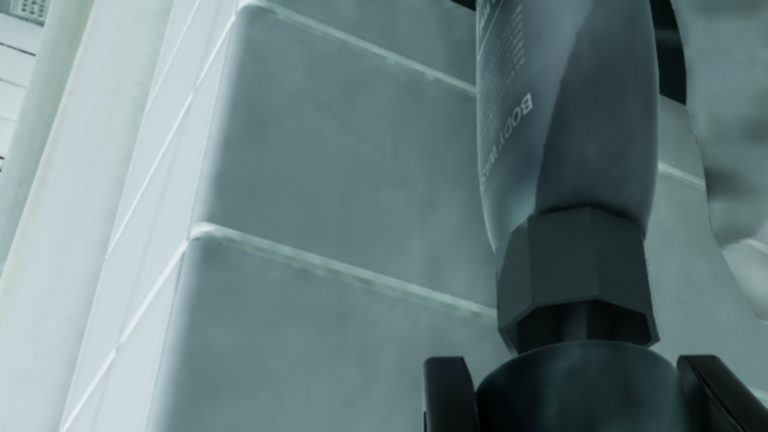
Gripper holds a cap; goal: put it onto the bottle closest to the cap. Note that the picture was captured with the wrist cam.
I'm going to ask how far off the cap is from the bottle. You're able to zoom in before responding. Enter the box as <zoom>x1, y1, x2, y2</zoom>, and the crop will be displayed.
<zoom>360, 82, 710, 432</zoom>
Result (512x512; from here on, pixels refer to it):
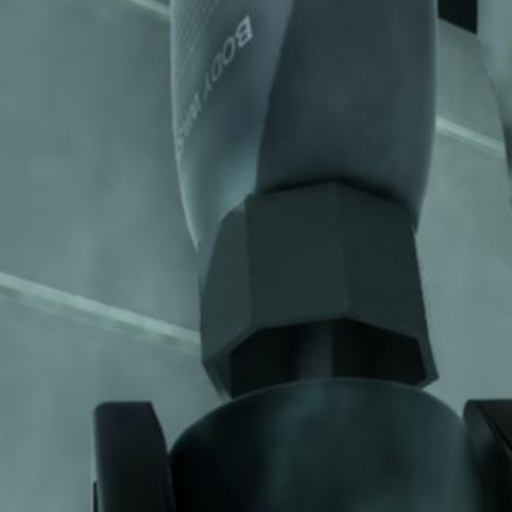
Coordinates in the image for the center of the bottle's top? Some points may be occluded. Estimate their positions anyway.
(321, 371)
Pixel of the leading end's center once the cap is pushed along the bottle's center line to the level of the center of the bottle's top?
(303, 335)
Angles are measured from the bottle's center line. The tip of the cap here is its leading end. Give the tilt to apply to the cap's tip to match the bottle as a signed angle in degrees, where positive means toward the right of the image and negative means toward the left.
+3.3°
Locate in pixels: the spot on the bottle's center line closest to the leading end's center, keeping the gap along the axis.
(332, 476)
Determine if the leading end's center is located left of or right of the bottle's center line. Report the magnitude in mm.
left, 2 mm
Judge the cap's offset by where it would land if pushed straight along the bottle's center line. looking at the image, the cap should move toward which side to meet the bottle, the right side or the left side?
the right side
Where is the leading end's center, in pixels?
(313, 443)
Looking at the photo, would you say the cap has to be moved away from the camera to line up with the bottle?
Yes
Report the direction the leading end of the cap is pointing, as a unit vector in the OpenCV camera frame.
[-0.01, -0.81, 0.59]
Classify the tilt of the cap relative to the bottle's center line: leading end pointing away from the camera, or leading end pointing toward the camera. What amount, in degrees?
away, 0.1 degrees
